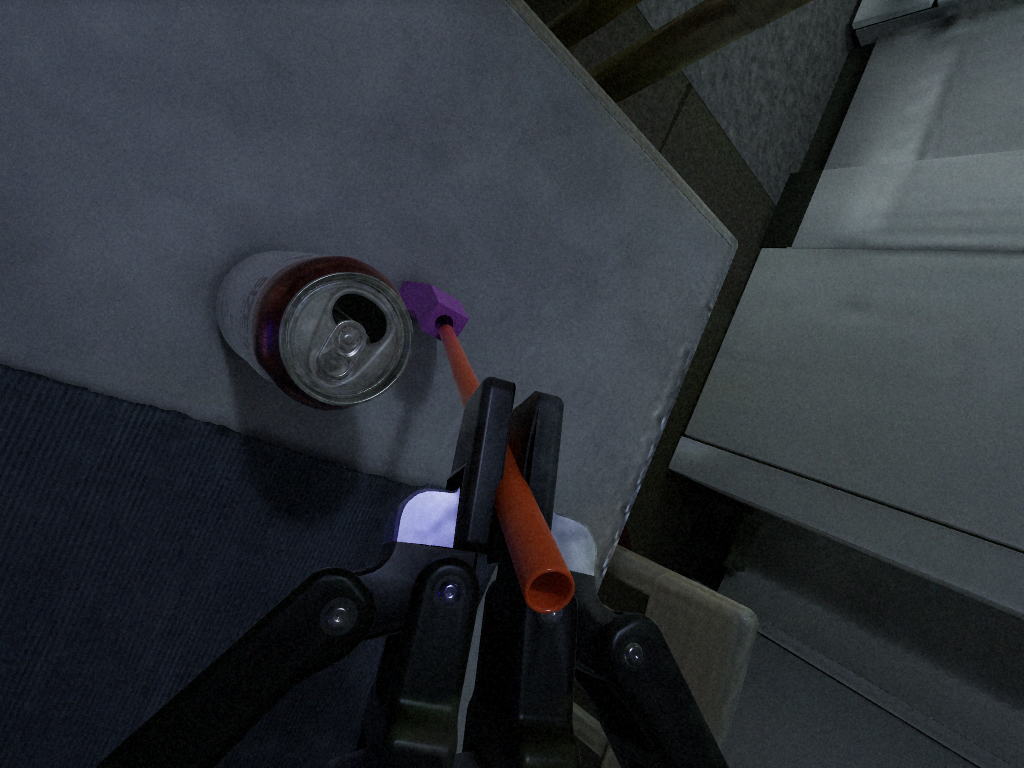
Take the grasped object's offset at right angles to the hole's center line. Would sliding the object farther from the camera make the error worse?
Yes

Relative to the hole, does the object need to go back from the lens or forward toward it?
Forward toward the lens, 3.1 mm.

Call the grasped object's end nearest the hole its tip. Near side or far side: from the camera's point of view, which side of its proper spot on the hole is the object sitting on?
Far side

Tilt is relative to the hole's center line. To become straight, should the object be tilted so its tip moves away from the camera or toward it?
It should be tilted so its tip moves toward the camera.
